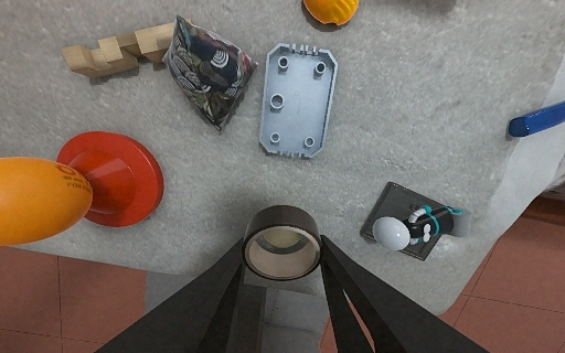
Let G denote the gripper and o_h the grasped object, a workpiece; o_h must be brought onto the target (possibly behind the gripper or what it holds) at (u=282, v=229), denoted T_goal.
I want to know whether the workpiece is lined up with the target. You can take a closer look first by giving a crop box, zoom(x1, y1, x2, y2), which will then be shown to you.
zoom(230, 180, 350, 300)
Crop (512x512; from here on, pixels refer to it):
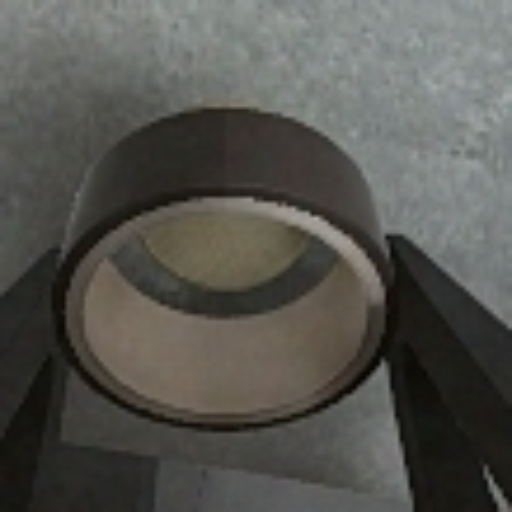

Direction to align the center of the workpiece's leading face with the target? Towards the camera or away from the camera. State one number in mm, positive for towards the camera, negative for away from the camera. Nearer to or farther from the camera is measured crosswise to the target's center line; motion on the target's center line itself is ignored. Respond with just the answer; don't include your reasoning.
-0.5

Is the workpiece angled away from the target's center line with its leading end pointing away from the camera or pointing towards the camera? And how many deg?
14 deg towards

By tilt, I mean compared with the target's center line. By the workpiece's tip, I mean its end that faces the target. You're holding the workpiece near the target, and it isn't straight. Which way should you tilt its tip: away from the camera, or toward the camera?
away

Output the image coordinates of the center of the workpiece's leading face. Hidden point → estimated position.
[225, 231]

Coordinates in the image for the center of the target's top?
[225, 210]

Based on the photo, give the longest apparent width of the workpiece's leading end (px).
303

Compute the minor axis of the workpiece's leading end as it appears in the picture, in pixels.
229

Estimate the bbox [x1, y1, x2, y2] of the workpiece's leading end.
[73, 105, 375, 336]

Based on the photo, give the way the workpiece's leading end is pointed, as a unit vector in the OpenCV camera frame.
[-0.01, -0.42, 0.91]

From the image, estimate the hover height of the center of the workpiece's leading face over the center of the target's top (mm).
7.6

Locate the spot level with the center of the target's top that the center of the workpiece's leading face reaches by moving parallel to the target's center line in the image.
[224, 207]
